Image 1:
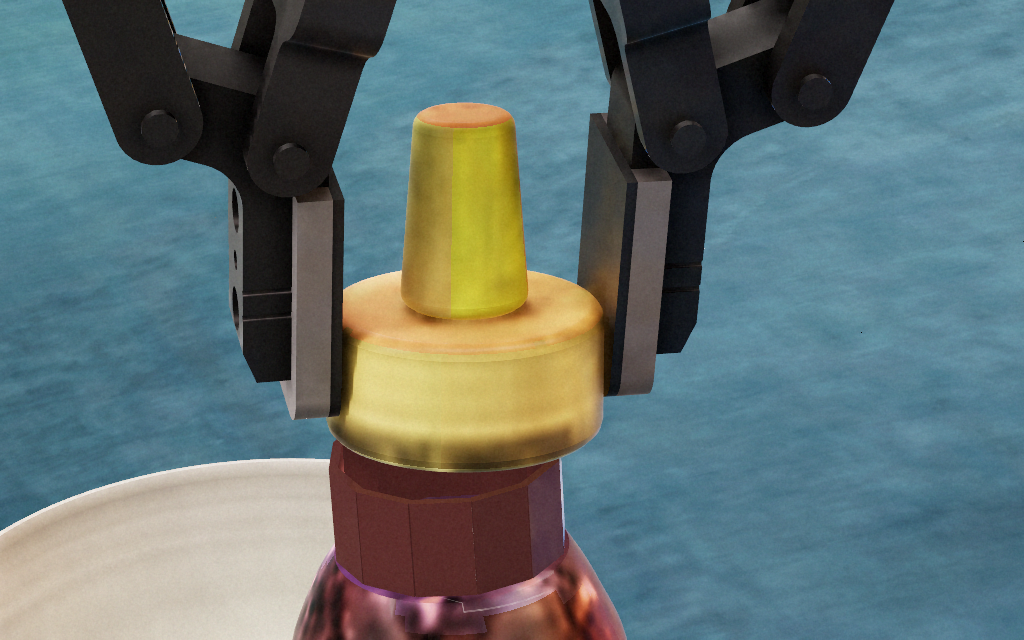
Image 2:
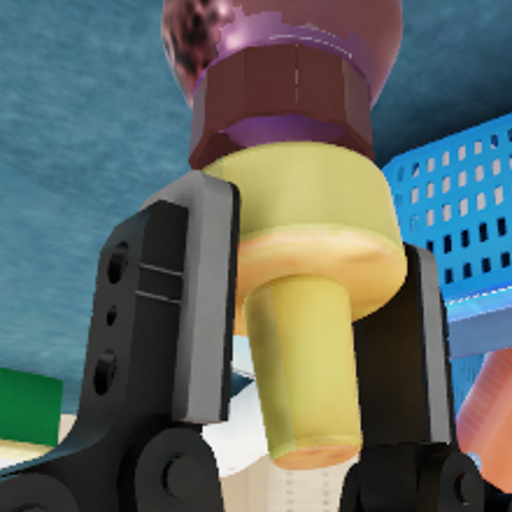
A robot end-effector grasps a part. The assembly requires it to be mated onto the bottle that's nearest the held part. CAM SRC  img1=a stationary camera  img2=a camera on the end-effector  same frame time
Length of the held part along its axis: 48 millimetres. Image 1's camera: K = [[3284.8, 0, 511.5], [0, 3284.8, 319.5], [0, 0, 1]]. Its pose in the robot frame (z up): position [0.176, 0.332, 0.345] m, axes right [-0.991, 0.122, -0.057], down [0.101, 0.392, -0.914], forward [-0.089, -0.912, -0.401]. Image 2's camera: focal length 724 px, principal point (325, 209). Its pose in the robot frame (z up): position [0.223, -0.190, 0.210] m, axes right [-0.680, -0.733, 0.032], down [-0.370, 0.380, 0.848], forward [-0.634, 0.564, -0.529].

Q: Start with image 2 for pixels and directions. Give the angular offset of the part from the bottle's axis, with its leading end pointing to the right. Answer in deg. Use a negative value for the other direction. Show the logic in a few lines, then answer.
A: Leading end at (282, 203)
30 mm back along its center line: (302, 351)
If it were straight, that would be at (282, 353)
The difference has a component of 19.8 px to the right
At about 5.93 px/mm, that's 19.8 / 5.93 = 3.3 mm
Its back end leans asin(3.3 / 30) = 6° that way, so its leading end points to the left
Final answer: -6

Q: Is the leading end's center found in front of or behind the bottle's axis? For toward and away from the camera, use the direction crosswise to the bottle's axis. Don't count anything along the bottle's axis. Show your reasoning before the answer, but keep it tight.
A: Image 2: leading end at (282, 203), bottle at (283, 169)
Image 1: leading end at (464, 427), bottle at (445, 450)
Let g be the gap along the axis, d the offset away from image 2's camera, and s the offset to the right in image 2
s ≈ -0.1 mm
In image 2 it looks 6.6 mm out along the axis: 0.82 g + 0.58 d = 6.6
In image 1 it looks 3.3 mm out along the axis: 0.9 g - 0.29 d + 0.33 s = 3.3
Solving: g = 5.1 mm, d = 4.2 mm
Final answer: behind

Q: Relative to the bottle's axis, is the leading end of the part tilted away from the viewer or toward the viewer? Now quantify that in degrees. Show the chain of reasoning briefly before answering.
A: Leading end at (282, 203)
30 mm back along its center line: (302, 351)
If it were straight, that would be at (282, 353)
The difference has a component of 0.8 px toward the viewer
At about 2.15 px/mm, that's 0.8 / 2.15 = 0.4 mm
Its back end leans asin(0.4 / 30) = 1° that way, so its leading end points away from the viewer
Final answer: away, 1 degree
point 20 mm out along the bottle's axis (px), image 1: (436, 328)
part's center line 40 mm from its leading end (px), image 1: (464, 166)
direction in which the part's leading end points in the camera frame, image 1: [0.00, 0.95, 0.31]
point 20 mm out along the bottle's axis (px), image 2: (283, 262)
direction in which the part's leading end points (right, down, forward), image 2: [-0.14, -0.84, 0.53]
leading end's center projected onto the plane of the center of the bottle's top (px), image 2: (282, 181)
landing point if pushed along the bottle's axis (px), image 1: (466, 458)

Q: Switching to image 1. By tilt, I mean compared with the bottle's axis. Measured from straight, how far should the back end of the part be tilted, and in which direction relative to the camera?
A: 5°, toward the camera

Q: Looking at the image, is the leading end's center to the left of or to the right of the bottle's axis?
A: right
